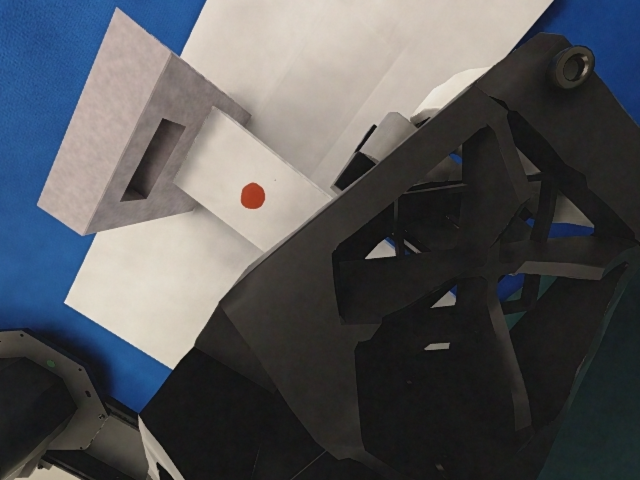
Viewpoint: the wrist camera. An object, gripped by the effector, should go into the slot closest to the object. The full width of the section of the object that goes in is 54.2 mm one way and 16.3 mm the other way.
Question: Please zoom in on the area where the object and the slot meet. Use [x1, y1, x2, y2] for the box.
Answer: [0, 40, 330, 370]
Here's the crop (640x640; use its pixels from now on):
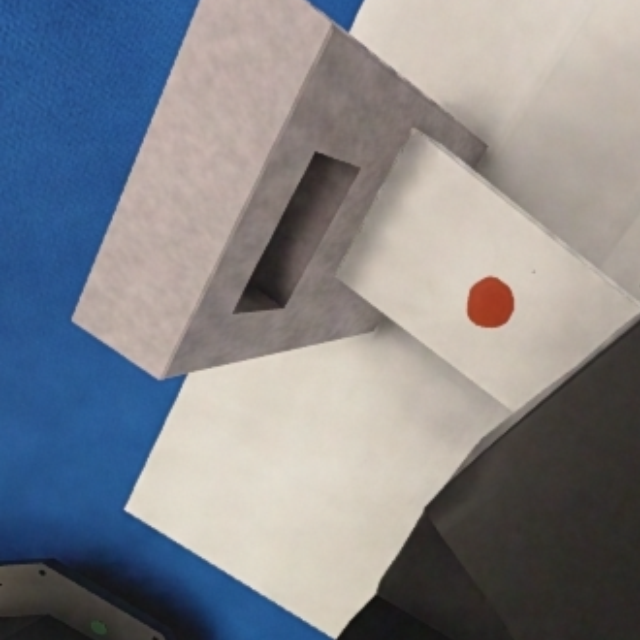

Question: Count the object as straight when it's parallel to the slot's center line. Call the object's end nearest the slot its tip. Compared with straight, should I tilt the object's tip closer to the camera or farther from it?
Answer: Closer to the camera.

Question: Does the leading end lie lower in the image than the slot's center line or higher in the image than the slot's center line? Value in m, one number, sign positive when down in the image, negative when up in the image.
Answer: -0.0256

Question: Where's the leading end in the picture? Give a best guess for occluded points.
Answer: (387, 209)

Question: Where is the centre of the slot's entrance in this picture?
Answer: (297, 239)

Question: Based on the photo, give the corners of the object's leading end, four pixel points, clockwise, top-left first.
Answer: (412, 126), (440, 143), (367, 276), (333, 275)

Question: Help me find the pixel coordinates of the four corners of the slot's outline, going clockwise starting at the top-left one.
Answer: (315, 151), (361, 167), (284, 308), (231, 314)

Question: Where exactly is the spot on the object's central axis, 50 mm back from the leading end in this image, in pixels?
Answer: (507, 302)

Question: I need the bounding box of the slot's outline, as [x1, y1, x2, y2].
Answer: [231, 151, 361, 314]

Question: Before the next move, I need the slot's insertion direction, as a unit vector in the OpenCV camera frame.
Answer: [-0.78, -0.61, -0.12]

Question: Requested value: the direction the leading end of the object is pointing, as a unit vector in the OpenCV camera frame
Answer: [-0.79, -0.61, -0.06]

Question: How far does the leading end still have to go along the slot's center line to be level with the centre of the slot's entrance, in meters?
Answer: 0.0134 m

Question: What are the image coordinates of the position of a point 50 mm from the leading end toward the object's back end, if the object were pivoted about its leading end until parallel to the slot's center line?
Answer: (509, 304)

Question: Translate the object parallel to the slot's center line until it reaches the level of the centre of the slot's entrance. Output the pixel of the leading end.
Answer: (353, 182)
